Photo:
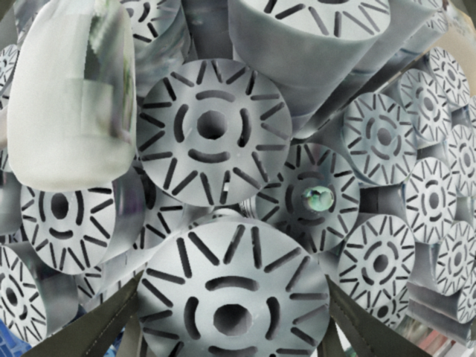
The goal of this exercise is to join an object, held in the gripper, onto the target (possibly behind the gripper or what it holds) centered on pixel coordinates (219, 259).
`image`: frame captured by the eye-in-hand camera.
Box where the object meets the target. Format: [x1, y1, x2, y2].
[110, 137, 330, 357]
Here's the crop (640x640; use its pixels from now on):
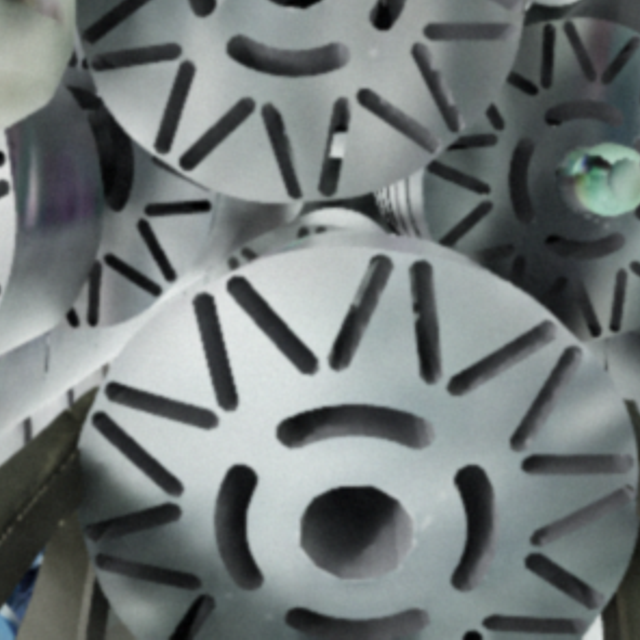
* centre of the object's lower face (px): [360, 431]
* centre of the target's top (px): [317, 355]
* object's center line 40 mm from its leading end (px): [356, 532]
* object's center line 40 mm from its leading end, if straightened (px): [360, 537]
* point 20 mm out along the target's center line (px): [312, 375]
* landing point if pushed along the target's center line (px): [360, 346]
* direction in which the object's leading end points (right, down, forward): [0.00, 0.11, 0.99]
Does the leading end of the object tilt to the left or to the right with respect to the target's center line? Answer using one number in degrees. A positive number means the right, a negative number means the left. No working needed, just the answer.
1
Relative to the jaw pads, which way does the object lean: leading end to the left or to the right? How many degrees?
right, 1 degree
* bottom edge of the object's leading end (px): [361, 597]
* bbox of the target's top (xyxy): [187, 222, 450, 476]
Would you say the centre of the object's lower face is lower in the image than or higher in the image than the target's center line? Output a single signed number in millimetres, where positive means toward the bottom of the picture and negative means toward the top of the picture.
-3
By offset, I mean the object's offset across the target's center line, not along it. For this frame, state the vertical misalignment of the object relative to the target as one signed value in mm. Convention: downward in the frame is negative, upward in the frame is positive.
+3 mm
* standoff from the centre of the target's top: 66 mm
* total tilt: 1 degree
